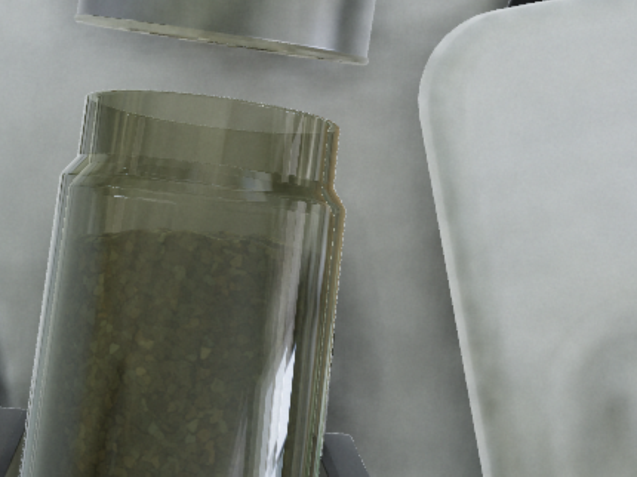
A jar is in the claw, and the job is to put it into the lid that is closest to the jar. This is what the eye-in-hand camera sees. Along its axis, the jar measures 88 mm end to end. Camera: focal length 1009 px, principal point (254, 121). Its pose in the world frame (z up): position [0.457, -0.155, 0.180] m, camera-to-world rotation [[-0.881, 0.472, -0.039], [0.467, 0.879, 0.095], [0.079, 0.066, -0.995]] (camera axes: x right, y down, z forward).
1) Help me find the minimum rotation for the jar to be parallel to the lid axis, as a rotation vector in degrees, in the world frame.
[-9, 6, -1]

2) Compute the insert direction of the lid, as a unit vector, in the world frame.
[-0.59, -0.81, 0.01]

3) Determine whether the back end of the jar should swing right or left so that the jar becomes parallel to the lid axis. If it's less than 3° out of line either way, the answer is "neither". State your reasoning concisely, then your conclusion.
Leading end at (213, 112)
50 mm back along its center line: (174, 434)
If it were straight, that would be at (170, 417)
The difference has a component of 6.0 px right
At about 6.36 px/mm, that's 6.0 / 6.36 = 0.9 mm
Its back end leans asin(0.9 / 50) = 1° that way, so its leading end points left
Answer: neither

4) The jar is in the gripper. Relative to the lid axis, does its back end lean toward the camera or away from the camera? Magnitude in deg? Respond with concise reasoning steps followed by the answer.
If it were straight, the jar would be seen about 93° from end-on
It's seen about 83° from end-on
Its back end leans 93 - 83 = 10° toward the camera, so its leading end points away from the camera
Answer: Toward, 10°

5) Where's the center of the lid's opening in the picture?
(220, 42)

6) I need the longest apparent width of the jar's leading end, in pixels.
256 px

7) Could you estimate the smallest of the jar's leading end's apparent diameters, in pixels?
33 px

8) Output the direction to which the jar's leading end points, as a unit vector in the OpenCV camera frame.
[0.11, -0.99, 0.12]

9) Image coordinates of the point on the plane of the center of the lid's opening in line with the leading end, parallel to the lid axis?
(223, 42)
